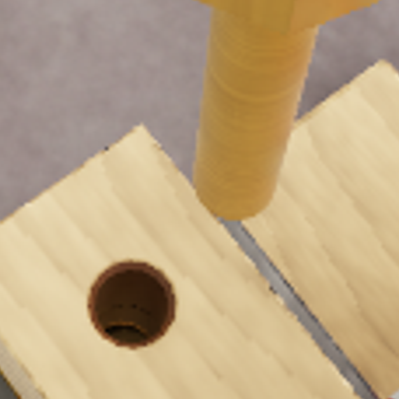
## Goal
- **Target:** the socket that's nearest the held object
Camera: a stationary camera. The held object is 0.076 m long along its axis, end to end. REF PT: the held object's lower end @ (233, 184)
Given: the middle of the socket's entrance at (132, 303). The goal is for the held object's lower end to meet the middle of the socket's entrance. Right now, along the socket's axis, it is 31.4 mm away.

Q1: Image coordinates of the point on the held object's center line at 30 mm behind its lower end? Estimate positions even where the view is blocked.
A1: (264, 21)
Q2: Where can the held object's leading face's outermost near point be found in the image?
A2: (224, 224)
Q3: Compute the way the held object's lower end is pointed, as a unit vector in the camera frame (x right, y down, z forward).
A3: [-0.04, 0.46, 0.89]
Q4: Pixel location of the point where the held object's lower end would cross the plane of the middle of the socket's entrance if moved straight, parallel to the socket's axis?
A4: (195, 306)
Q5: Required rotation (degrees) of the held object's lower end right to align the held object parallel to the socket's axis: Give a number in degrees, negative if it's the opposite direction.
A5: -2
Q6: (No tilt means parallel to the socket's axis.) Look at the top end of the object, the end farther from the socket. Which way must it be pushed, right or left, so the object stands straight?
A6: Right
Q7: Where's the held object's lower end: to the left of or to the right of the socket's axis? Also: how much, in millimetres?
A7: right, 5.4 mm
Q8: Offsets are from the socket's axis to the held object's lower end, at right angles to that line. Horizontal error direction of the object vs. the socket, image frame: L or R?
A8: R
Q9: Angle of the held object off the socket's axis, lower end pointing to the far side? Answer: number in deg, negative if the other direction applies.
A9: 3
